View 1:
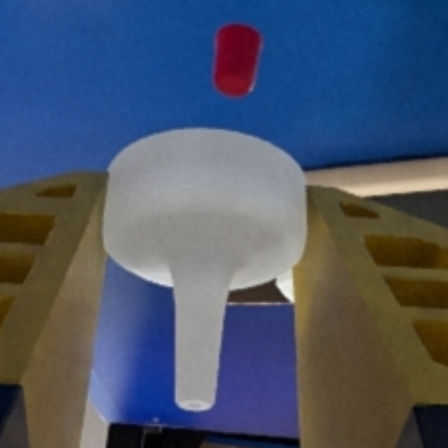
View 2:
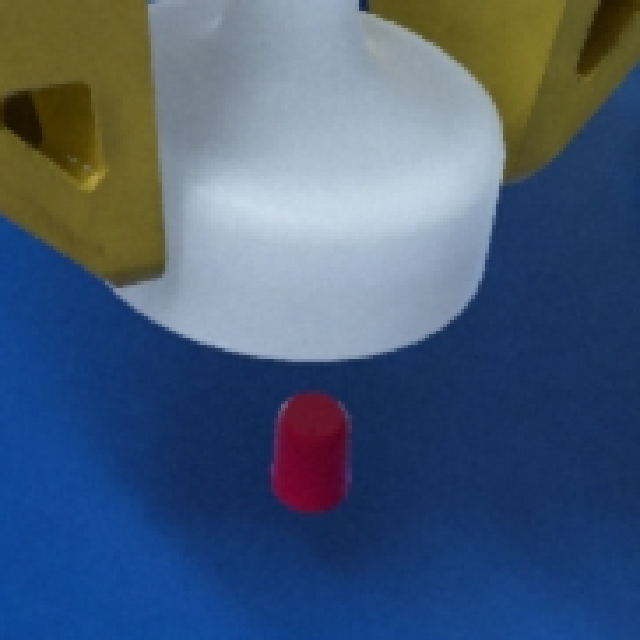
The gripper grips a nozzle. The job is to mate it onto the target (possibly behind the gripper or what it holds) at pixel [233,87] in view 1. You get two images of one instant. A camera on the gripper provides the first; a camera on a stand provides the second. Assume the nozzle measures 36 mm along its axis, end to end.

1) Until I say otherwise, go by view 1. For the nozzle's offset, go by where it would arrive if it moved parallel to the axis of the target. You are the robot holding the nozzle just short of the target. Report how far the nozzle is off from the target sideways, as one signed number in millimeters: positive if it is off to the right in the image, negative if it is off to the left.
-2.3 mm
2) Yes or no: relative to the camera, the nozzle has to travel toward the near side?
No
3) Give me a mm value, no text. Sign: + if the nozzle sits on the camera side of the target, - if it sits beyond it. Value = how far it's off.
1.8
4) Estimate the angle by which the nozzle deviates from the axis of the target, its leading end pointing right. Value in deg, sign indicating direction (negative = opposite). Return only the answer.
-4
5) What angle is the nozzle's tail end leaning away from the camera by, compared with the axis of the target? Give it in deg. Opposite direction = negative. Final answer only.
-5
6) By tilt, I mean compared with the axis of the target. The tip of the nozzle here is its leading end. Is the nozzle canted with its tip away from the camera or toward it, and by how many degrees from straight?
Tip away from the camera, 5°
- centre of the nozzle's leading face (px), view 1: (206, 187)
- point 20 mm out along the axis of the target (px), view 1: (220, 189)
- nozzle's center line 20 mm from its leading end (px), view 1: (200, 300)
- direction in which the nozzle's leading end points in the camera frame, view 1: [0.03, -0.86, 0.51]
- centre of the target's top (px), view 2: (314, 414)
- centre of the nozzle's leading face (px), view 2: (288, 232)
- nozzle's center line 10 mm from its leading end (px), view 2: (292, 107)
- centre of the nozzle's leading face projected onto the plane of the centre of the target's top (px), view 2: (284, 410)
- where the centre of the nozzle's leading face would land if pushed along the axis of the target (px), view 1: (220, 79)
